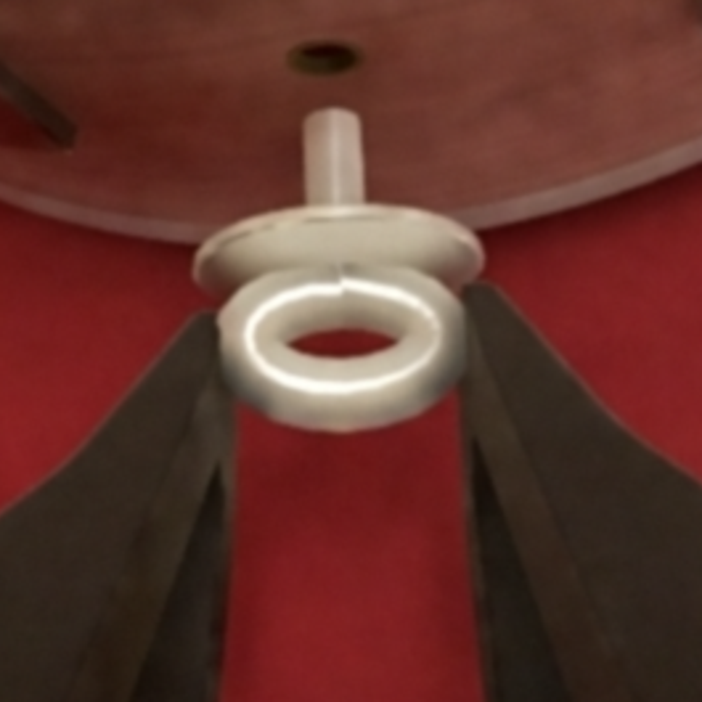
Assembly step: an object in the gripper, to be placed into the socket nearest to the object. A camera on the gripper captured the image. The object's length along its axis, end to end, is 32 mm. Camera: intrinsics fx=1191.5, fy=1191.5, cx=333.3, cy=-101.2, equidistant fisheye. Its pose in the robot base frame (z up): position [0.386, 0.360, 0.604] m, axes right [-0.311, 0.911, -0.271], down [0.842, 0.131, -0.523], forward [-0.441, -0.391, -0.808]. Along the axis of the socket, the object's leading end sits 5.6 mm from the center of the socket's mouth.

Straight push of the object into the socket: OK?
Not yet. Tilt the object's tail end 6° away from the camera, pivoting on its leading end. Move the object 2.9 mm toward the camera. Then guide it straight in.

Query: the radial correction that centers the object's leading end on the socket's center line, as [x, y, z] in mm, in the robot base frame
[-0.2, 0.5, 2.8]

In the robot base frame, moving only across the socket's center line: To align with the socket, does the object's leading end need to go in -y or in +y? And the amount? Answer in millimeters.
+y, 0.5 mm

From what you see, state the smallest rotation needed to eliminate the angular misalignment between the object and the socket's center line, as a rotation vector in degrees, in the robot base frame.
[-2, 5, -1]

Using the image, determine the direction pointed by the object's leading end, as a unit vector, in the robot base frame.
[-0.92, -0.39, -0.09]

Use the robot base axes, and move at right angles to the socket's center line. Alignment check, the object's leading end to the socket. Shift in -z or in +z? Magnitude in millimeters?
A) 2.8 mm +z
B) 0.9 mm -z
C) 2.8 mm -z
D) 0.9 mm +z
A

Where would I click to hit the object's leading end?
[331, 122]

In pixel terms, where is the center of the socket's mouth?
[325, 60]

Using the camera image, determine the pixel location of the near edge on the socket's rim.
[324, 46]

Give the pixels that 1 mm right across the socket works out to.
9.9

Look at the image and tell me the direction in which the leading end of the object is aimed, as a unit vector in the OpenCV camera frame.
[-0.04, -0.77, 0.63]

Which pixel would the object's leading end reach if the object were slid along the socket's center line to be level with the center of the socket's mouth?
[328, 72]
